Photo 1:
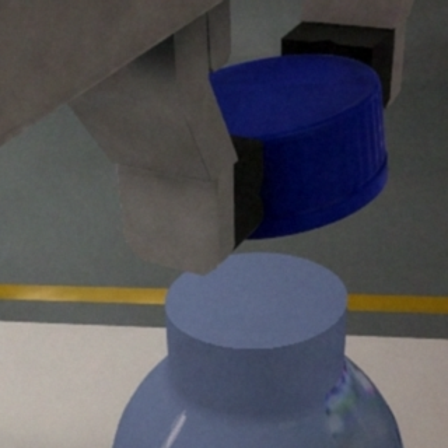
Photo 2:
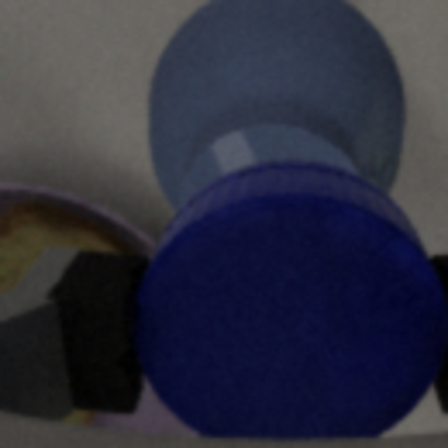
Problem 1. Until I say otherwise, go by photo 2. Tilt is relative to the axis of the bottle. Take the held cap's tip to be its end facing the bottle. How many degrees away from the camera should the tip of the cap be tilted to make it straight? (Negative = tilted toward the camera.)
-8°
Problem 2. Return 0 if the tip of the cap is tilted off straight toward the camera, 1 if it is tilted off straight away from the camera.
1
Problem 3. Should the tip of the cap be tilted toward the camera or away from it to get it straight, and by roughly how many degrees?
Toward the camera, 8°
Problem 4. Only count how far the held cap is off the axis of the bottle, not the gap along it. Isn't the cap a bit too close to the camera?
No
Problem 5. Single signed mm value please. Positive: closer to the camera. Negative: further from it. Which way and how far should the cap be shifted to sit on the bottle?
1.9
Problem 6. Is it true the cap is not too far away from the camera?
No
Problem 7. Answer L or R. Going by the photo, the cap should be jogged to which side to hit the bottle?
L
